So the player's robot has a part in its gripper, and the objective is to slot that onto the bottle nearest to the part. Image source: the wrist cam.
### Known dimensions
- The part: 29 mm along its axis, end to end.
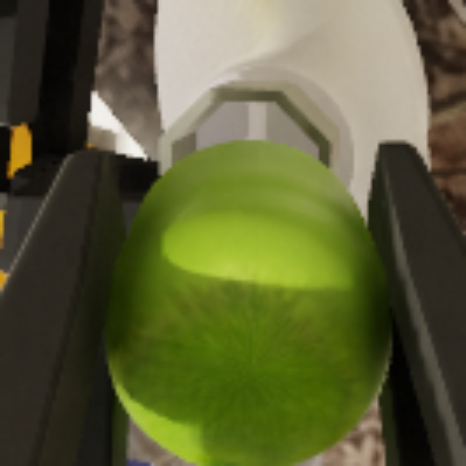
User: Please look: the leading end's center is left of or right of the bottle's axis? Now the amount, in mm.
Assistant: right, 1.4 mm

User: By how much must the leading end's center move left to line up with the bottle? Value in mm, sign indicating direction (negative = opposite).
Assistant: 1.4

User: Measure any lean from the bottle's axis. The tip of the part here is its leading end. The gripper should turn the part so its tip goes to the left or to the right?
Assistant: So the tip goes to the right.

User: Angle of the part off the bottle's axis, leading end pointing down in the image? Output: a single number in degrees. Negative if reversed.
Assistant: -4

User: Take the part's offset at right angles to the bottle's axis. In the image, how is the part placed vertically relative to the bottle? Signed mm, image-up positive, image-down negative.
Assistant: -8.0 mm

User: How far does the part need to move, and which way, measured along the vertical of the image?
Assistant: 8.0 mm toward the top
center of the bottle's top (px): (244, 176)
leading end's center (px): (250, 255)
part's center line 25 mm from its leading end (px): (251, 351)
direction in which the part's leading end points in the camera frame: [-0.09, -0.29, 0.95]

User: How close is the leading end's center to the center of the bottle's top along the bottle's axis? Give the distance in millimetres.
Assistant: Can't tell exactly from nearly end-on: roughly 3 to 14 mm. A side view would settle it.
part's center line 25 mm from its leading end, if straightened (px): (195, 331)
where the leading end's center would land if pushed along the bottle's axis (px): (257, 244)
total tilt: 11°
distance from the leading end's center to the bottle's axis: 8.1 mm
